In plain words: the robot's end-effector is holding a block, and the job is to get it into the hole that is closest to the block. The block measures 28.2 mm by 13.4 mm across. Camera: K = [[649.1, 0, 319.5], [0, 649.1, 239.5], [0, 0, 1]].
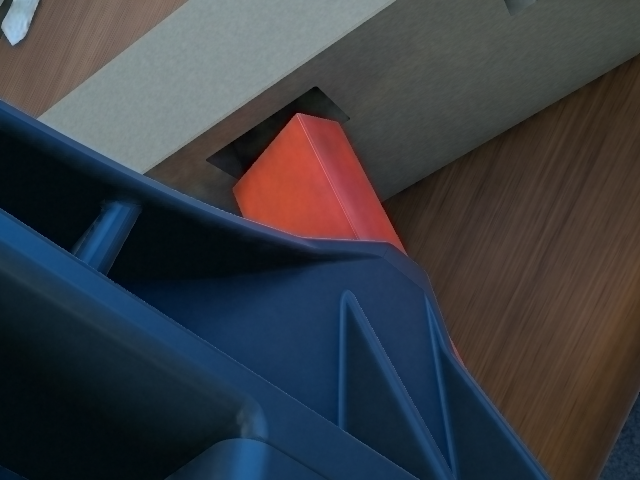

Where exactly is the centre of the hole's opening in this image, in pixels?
(278, 139)

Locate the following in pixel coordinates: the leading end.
(283, 155)

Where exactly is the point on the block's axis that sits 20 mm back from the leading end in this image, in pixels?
(314, 223)

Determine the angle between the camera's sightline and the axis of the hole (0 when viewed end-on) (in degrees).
54°

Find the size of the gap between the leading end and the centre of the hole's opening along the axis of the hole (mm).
5.2 mm

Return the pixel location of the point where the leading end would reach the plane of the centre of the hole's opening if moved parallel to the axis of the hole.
(277, 138)

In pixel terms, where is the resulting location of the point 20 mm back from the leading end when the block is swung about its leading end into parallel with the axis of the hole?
(309, 224)

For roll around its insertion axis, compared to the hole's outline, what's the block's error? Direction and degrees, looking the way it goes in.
Counterclockwise 20°

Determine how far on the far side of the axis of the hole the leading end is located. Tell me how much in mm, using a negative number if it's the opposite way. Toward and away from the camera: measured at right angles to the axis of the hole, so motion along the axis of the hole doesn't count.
-0.3

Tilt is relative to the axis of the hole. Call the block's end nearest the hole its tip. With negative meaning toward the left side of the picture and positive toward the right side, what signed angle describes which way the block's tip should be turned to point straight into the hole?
+4°

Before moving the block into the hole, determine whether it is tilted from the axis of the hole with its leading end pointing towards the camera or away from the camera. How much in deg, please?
Towards, 1°

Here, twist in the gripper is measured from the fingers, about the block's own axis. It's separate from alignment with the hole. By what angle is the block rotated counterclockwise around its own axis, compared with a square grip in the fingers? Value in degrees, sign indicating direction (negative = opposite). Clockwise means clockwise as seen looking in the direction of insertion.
7

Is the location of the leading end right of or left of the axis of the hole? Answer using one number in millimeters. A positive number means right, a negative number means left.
-0.3

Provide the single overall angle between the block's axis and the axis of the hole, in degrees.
4°
